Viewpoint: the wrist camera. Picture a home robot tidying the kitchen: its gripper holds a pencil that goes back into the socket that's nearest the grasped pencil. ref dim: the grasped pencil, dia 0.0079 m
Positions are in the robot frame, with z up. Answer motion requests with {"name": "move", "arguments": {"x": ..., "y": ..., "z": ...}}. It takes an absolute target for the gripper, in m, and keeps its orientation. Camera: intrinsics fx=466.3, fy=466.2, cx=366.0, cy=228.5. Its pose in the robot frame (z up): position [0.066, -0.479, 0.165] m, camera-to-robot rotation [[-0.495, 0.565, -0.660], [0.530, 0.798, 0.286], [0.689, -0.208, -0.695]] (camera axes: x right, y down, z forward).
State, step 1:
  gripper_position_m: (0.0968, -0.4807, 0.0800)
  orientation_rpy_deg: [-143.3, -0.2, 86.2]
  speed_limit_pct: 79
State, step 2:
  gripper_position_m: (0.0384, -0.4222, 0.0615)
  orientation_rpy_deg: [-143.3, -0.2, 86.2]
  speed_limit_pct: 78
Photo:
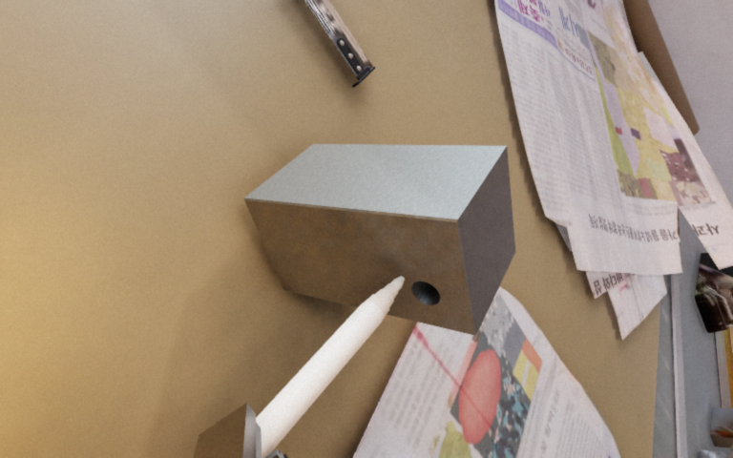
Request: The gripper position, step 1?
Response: (0.0968, -0.4807, 0.0800)
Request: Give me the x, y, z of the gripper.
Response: (0.0384, -0.4222, 0.0615)
